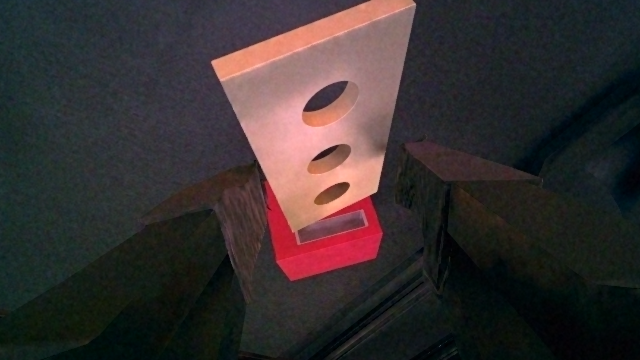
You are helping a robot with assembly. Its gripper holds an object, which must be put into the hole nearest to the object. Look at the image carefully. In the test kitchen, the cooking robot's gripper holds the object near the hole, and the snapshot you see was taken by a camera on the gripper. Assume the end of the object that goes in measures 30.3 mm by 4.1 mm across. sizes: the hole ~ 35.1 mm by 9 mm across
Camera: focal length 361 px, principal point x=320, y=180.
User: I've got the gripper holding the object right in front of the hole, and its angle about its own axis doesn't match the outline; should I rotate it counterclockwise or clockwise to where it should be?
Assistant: Rotate it 11.9° clockwise.

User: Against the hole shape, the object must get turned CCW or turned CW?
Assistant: CW

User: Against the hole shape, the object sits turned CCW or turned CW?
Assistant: CCW

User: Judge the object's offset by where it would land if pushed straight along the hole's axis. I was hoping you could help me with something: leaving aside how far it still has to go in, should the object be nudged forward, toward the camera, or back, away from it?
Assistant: back

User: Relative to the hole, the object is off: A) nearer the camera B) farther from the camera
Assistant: A

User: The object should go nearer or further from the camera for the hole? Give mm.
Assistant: Further, 18 mm.

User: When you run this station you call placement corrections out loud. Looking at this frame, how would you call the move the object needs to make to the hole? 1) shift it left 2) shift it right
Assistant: 1

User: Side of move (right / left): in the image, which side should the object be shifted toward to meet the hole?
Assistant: Left

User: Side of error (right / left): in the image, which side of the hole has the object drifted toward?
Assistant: Right

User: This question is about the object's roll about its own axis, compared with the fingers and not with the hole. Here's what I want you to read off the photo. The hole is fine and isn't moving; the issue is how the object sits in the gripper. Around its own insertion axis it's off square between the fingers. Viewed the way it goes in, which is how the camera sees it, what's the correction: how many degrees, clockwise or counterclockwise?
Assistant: 23.1 degrees clockwise
